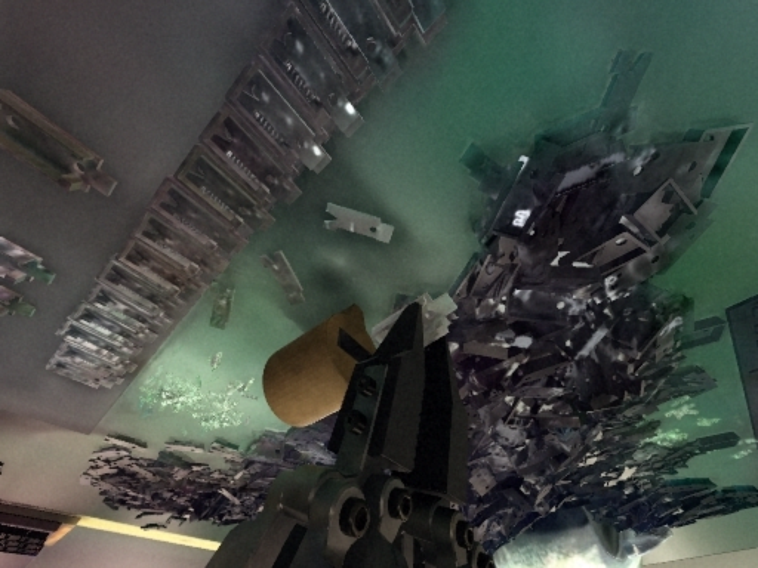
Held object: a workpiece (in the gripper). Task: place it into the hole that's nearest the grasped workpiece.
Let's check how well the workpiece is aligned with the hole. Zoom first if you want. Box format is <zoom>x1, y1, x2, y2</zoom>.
<zoom>310, 240, 520, 450</zoom>
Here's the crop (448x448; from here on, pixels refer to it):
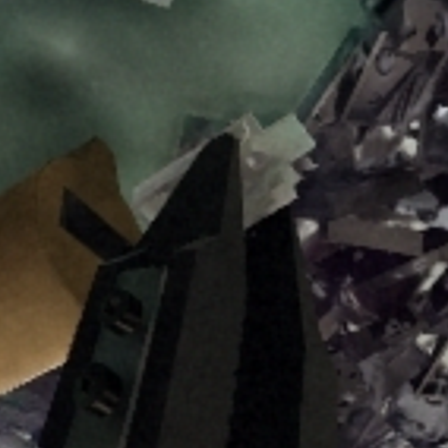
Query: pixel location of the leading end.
(156, 227)
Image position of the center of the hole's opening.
(100, 236)
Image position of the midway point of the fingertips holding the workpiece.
(248, 161)
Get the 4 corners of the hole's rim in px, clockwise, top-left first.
(69, 192), (131, 245), (130, 280), (64, 226)
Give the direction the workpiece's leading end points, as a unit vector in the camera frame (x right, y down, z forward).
[-0.79, 0.56, 0.27]
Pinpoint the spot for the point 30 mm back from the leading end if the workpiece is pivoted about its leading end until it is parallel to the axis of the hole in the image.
(276, 161)
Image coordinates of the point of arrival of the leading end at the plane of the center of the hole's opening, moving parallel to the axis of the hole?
(108, 254)
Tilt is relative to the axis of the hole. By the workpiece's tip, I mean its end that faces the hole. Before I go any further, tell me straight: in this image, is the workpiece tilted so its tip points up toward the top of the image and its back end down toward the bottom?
No
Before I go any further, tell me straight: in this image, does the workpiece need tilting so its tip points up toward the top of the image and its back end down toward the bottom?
Yes
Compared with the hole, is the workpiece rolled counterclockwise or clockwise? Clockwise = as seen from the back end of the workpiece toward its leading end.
Clockwise
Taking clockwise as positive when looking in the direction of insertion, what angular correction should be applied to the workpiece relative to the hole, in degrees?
-11.0°
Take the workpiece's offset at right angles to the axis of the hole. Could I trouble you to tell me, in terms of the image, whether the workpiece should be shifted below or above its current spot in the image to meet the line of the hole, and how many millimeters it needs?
Above, 4.2 mm
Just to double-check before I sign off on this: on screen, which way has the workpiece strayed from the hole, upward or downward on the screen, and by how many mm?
Downward, 4.2 mm
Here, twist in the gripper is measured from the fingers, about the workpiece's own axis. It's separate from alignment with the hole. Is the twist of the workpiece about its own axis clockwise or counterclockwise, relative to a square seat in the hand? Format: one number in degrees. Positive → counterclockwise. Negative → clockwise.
-10.7
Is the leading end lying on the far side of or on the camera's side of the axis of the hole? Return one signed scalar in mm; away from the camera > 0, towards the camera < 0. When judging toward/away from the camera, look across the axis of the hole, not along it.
-0.4
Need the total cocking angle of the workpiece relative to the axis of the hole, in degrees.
3.8 deg
